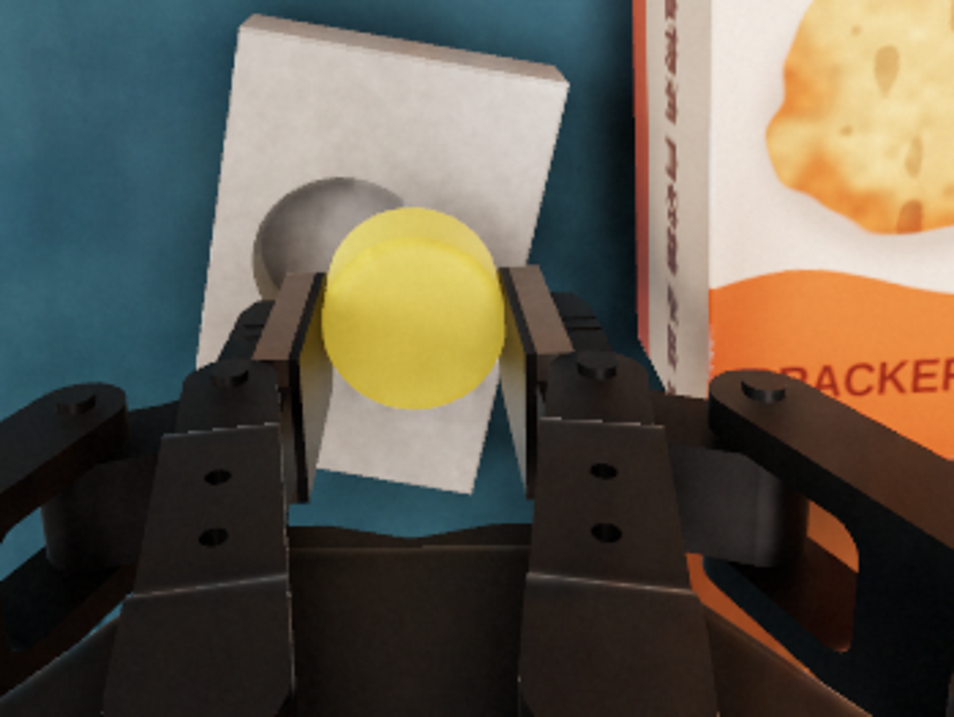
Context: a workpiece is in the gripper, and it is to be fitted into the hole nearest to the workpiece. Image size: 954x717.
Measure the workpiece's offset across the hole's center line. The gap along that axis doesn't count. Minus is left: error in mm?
13.4 mm
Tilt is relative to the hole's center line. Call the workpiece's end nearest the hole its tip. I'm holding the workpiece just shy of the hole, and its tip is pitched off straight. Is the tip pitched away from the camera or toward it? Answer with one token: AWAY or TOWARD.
AWAY
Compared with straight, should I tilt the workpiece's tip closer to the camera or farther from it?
Closer to the camera.
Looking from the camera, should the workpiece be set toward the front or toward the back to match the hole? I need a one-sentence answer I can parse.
It should be set toward the back.
